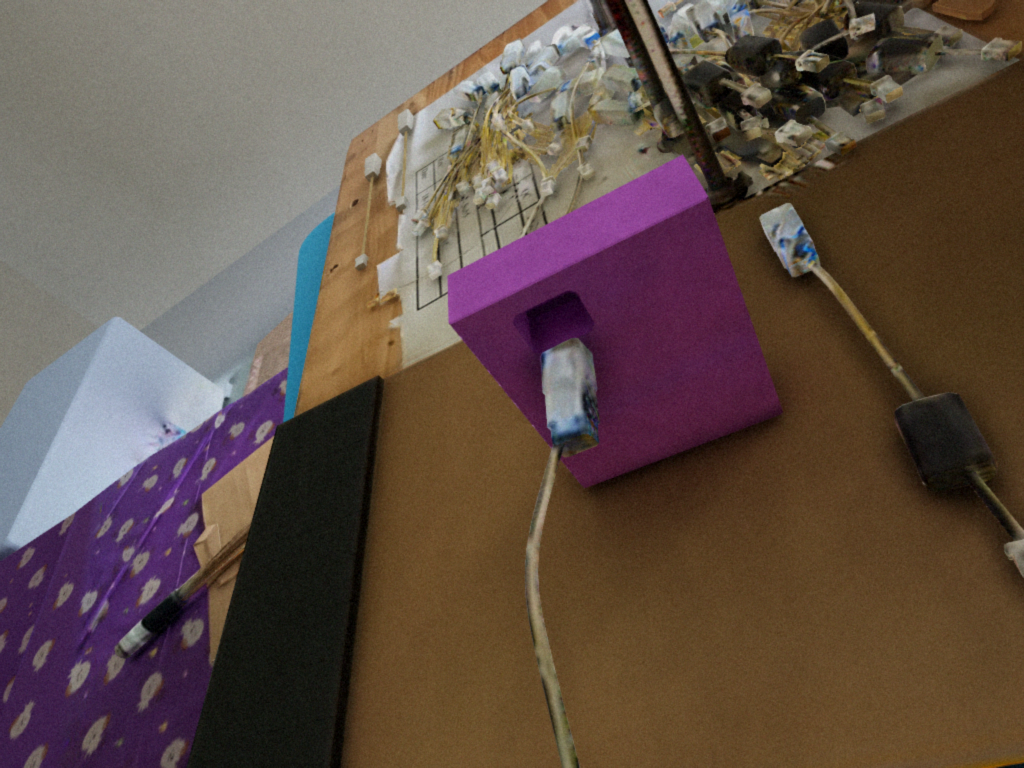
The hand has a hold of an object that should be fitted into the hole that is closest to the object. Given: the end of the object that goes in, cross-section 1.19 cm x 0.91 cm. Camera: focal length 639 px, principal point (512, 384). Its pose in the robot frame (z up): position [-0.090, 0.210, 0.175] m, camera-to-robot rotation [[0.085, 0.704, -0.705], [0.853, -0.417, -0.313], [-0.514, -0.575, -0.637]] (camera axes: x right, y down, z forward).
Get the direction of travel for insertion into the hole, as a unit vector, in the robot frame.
[-1.00, 0.00, 0.00]

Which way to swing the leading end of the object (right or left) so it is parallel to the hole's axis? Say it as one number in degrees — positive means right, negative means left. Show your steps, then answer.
Leading end at (565, 352)
50 mm back along its center line: (589, 524)
If it were straight, that would be at (600, 515)
The difference has a component of 12.6 px left
At about 4.84 px/mm, that's 12.6 / 4.84 = 2.6 mm
Its back end leans asin(2.6 / 50) = 3° that way, so its leading end points right
Final answer: -3

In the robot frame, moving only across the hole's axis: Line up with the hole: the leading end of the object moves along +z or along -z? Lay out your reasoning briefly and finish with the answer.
Move right ≈ -1.4 mm, along [0.00, 0.95, -0.33]
Move to the far side ≈ -9.5 mm, along [0.00, -0.33, -0.95]
z: -1.4 × -0.33 + -9.5 × -0.95 = 9.5 mm
Final answer: +z

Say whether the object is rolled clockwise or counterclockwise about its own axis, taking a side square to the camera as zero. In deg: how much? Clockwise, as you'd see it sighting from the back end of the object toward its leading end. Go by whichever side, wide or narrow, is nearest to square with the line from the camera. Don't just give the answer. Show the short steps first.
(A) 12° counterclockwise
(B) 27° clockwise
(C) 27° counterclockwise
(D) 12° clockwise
Across its leading end, its midline runs from (547, 362) to (584, 343)
Square to the camera, that would run from (543, 356) to (587, 349)
So it's rolled about 27° counterclockwise
Final answer: C

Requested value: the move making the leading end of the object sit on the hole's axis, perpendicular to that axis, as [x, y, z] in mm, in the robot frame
[0.0, 1.8, 9.5]

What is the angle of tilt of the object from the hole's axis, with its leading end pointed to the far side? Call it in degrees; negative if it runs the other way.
-3

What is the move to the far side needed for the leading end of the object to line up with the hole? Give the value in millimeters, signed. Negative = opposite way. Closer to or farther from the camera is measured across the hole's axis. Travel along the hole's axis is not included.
-9.5

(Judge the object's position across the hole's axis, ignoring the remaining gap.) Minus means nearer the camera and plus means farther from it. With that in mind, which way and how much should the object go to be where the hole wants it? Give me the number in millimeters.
-9.5 mm

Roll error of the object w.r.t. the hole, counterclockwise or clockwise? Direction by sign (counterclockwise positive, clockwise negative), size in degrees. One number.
8

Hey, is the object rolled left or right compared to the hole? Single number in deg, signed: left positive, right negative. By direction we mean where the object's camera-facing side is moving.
8

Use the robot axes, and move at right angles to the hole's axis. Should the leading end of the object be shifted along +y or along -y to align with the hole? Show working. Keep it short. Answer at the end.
Move right ≈ -1.4 mm, along [0.00, 0.95, -0.33]
Move to the far side ≈ -9.5 mm, along [0.00, -0.33, -0.95]
y: -1.4 × 0.95 + -9.5 × -0.33 = 1.8 mm
Final answer: +y

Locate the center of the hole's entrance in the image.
(554, 323)

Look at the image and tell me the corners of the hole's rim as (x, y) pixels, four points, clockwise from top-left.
(509, 318), (573, 287), (597, 328), (536, 356)

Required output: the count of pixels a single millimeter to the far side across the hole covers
3.0

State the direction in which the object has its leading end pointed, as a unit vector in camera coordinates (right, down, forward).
[-0.04, -0.75, 0.66]

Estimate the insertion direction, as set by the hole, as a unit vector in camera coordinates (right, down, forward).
[-0.09, -0.70, 0.70]

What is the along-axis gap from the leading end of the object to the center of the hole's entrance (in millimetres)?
1.3

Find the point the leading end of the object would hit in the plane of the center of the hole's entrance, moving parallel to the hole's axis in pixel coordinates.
(565, 349)
